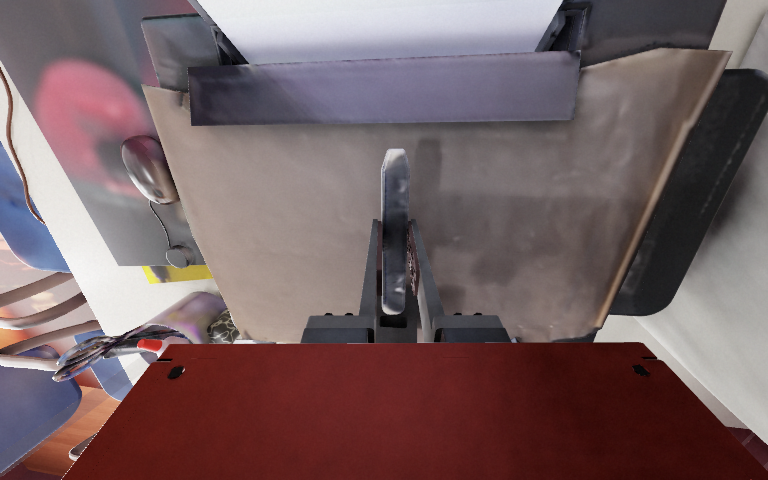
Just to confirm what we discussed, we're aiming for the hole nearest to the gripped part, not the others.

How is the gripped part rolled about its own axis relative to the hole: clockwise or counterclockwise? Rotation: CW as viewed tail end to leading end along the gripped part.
Counterclockwise

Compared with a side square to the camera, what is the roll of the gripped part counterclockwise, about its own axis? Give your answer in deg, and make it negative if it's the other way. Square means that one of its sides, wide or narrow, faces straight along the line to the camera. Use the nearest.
+4

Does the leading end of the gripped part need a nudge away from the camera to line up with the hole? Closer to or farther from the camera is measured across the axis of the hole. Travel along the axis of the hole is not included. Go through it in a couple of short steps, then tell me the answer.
Leading end at (393,311), hole at (393,321)
Gap along the axis ≈ 2.6 mm
Pushed straight in, it lands at (393,314)
Its miss has a component of 7.2 px away from the camera
Scale that way ≈ 0.85 px/mm
Offset = 7.2 / 0.85 = 8.5 mm
Answer: No

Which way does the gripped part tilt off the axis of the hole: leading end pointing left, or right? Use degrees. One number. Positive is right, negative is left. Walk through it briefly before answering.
Leading end at (393,311)
50 mm back along its center line: (394,256)
If it were straight, that would be at (392,256)
The difference has a component of 1.1 px right
At about 1.38 px/mm, that's 1.1 / 1.38 = 0.8 mm
Its tail end leans asin(0.8 / 50) = 1° that way, so its leading end points left
Answer: -1
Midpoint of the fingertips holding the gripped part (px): (394,232)
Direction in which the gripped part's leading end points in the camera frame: [0.00, 0.91, 0.41]
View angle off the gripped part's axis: 51 degrees
